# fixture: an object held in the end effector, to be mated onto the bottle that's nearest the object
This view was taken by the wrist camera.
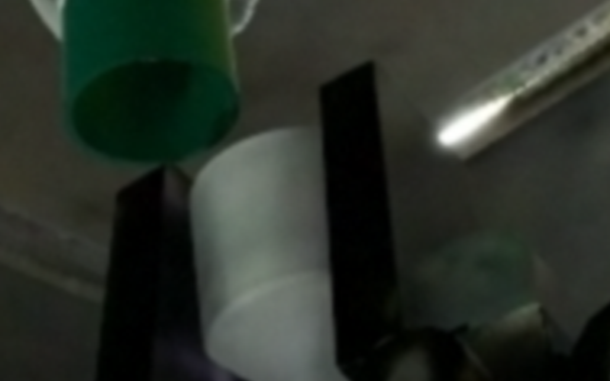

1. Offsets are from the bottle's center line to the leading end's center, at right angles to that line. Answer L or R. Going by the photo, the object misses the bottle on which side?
R
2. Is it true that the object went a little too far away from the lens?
Yes
